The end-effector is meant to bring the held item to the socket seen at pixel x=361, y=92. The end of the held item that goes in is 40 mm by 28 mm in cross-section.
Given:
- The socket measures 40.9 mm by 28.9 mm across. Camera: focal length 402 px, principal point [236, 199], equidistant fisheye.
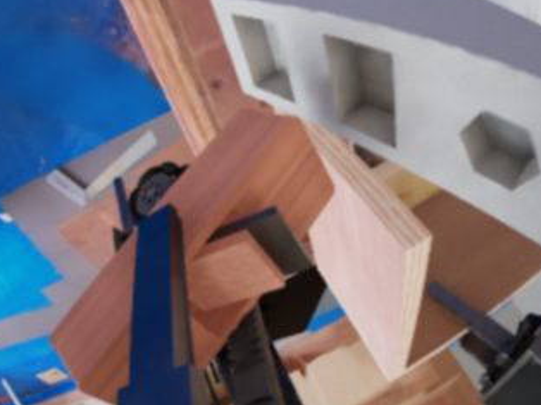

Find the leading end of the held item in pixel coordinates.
[289, 148]

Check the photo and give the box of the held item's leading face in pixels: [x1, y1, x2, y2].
[240, 105, 336, 190]

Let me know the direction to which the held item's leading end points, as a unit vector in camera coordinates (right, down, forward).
[0.60, -0.75, 0.27]

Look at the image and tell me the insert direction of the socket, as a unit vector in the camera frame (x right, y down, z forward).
[0.74, -0.62, 0.26]

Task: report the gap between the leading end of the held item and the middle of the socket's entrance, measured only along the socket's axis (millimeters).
26

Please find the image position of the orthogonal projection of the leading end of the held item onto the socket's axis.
[314, 131]

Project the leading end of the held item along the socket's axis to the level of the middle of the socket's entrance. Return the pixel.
[333, 112]

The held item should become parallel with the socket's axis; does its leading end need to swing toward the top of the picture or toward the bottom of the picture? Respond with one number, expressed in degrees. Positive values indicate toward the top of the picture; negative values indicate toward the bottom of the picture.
-11

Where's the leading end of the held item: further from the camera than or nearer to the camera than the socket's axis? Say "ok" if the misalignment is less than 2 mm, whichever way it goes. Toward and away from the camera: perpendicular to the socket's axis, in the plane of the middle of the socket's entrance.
Further

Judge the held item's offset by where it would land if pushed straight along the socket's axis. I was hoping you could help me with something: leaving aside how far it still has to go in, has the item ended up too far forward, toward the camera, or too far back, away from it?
back

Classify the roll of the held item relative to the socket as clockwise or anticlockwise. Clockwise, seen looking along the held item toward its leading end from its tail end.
Anticlockwise

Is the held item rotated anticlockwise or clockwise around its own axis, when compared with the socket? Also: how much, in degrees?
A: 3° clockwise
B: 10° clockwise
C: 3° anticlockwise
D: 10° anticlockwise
D

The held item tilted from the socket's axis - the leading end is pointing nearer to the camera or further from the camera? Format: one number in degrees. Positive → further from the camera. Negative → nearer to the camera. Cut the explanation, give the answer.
1

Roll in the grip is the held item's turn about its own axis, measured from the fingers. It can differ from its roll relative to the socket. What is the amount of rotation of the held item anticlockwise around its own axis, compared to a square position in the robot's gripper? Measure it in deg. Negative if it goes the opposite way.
-2
